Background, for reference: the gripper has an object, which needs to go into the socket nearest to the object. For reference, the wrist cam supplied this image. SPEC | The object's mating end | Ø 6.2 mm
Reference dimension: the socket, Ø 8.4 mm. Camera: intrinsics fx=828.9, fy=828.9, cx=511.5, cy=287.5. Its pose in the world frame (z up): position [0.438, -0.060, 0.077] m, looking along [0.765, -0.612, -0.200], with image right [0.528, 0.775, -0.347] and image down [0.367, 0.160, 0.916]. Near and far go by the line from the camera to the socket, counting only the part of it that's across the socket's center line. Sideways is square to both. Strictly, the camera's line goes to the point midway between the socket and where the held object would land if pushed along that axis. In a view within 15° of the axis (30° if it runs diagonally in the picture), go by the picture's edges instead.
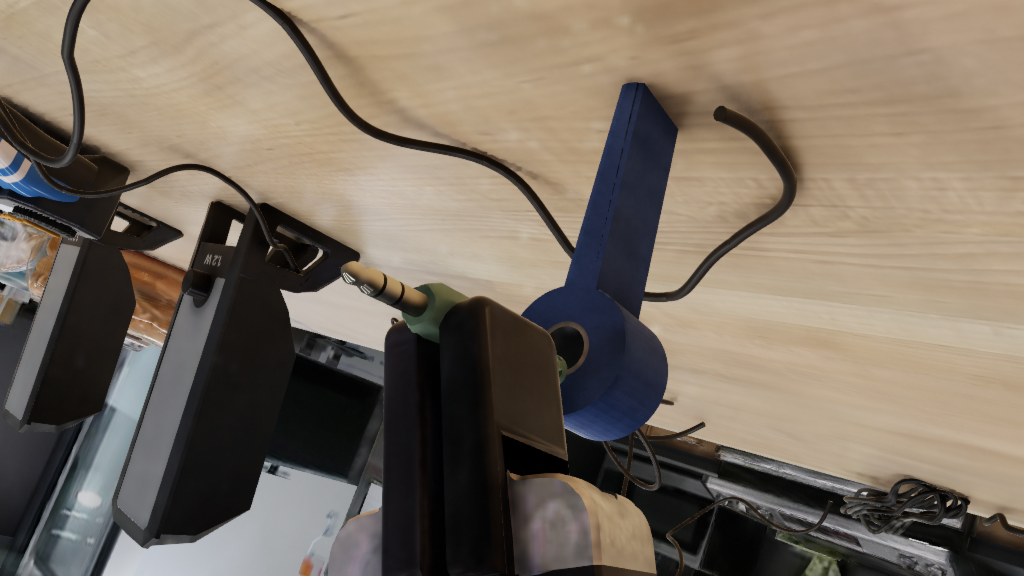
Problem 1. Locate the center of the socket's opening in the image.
[563, 348]
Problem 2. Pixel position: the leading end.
[553, 371]
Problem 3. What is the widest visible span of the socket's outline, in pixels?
47 px
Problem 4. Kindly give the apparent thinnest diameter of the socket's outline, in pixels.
39 px
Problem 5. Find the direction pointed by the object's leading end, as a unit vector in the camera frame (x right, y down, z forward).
[0.55, 0.33, 0.77]
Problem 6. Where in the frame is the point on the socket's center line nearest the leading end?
[554, 342]
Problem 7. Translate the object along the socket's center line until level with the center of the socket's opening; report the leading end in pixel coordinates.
[562, 376]
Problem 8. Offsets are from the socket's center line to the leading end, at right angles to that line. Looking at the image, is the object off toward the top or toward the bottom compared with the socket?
It's off toward the bottom of the image.
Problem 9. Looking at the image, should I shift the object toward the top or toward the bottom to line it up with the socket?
Shift it toward the top of the image.
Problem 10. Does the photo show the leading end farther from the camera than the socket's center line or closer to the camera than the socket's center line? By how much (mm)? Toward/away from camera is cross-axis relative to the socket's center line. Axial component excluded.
closer, 3.0 mm
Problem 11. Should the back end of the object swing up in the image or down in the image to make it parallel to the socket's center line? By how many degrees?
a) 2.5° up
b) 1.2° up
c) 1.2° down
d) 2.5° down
a
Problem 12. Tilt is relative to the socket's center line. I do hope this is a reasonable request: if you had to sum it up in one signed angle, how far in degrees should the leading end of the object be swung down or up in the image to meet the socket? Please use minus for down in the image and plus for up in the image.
-2.5°
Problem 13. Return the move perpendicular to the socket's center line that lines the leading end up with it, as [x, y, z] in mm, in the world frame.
[0.0, -1.8, -4.9]
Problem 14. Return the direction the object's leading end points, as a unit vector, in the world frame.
[1.00, 0.01, -0.04]
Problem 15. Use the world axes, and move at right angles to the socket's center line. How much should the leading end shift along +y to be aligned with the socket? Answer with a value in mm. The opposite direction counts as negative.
-1.8
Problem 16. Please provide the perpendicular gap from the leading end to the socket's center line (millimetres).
5.2 mm
